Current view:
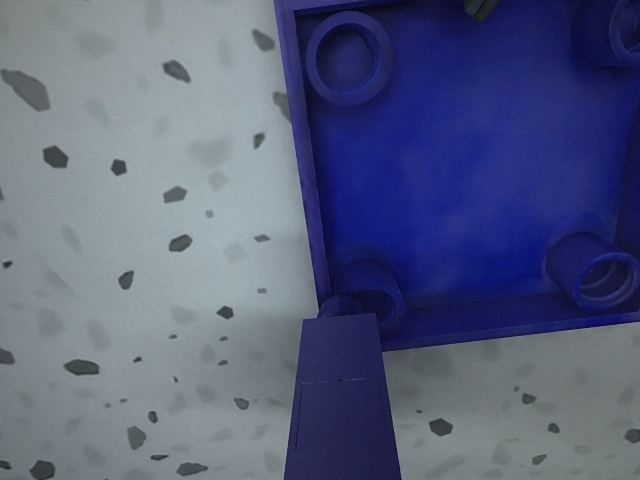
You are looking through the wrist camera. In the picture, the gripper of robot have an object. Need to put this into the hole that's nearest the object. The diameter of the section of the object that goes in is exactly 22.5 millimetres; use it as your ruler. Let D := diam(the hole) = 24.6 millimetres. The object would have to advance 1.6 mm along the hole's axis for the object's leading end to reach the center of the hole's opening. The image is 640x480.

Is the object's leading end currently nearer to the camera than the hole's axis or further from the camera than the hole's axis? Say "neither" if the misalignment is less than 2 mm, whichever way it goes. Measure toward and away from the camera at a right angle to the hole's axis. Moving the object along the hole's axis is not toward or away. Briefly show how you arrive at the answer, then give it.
Leading end at (342, 312), hole at (371, 311)
Gap along the axis ≈ 1.6 mm
Pushed straight in, it lands at (341, 310)
Its miss has a component of 6.6 px nearer to the camera
Scale that way ≈ 1.75 px/mm
Offset = 6.6 / 1.75 = 3.8 mm
Answer: Nearer
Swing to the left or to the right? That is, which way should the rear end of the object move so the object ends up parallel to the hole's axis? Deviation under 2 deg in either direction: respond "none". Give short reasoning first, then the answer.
Leading end at (342, 312)
50 mm back along its center line: (344, 387)
If it were straight, that would be at (352, 388)
The difference has a component of 8.2 px to the left
At about 2.71 px/mm, that's 8.2 / 2.71 = 3.0 mm
Its rear end leans asin(3.0 / 50) = 3° that way, so its leading end points to the right
Answer: Right
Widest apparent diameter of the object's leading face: 43 px
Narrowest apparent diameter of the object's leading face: 36 px
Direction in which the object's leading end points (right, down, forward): [0.03, -0.40, 0.92]
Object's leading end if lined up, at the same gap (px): (371, 313)
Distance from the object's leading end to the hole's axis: 14.1 mm
